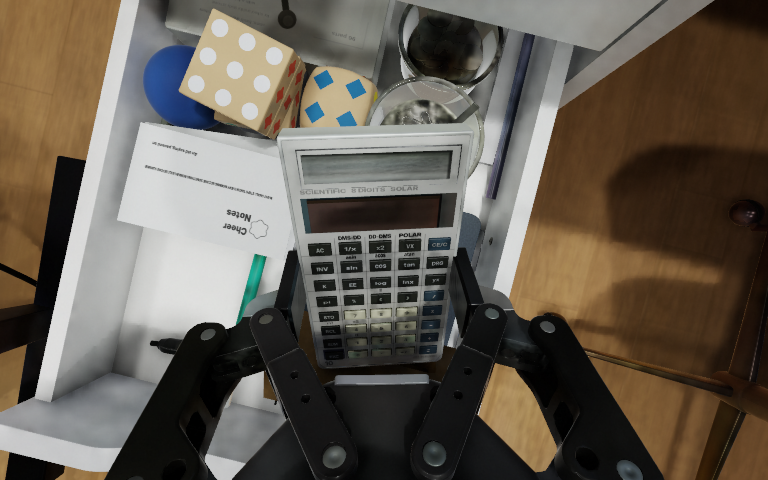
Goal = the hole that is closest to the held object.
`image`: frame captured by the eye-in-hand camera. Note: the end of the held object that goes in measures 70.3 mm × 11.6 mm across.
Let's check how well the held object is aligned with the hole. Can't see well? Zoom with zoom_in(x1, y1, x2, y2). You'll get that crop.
zoom_in(220, 0, 610, 390)
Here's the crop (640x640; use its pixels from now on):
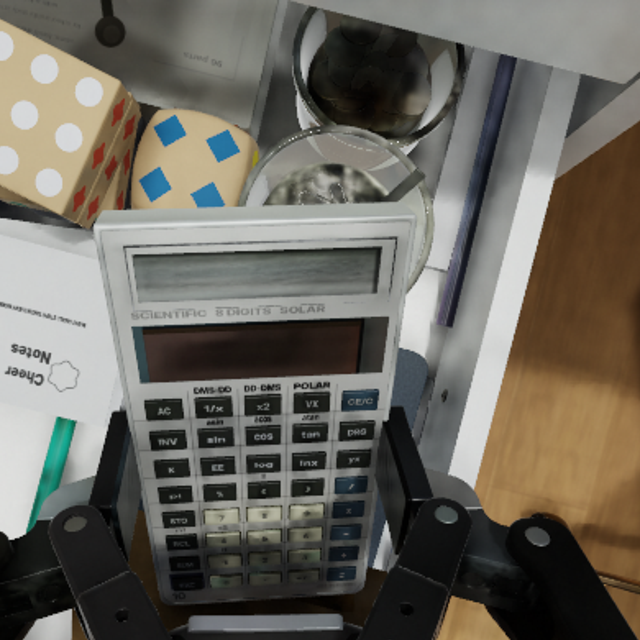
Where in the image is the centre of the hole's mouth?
(258, 573)
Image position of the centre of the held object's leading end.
(262, 587)
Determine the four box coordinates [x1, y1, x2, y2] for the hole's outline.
[156, 533, 354, 614]
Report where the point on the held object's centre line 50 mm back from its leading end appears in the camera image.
(260, 486)
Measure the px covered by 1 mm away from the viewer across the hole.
2.2
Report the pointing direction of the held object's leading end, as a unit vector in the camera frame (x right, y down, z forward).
[0.01, 0.81, 0.59]
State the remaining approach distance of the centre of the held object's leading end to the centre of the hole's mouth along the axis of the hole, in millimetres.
7.3 mm
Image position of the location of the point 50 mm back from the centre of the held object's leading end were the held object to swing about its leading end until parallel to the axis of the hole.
(293, 489)
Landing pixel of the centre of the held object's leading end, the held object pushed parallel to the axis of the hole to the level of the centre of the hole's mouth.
(258, 599)
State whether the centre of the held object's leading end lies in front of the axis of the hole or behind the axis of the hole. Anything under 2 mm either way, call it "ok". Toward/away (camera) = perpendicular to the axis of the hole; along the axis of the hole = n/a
In front
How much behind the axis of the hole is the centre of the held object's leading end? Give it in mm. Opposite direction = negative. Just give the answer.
-10.9
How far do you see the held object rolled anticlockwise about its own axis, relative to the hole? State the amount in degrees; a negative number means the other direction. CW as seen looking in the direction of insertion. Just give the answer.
+12
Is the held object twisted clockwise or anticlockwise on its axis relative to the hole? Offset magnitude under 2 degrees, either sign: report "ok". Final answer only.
Anticlockwise
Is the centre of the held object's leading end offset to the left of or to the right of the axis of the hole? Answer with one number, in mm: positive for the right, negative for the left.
+3.0
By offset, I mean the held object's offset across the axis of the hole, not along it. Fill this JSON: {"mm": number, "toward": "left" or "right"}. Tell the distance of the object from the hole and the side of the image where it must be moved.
{"mm": 3.0, "toward": "left"}
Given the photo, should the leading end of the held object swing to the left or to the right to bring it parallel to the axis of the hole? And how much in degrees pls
Left, 11 degrees
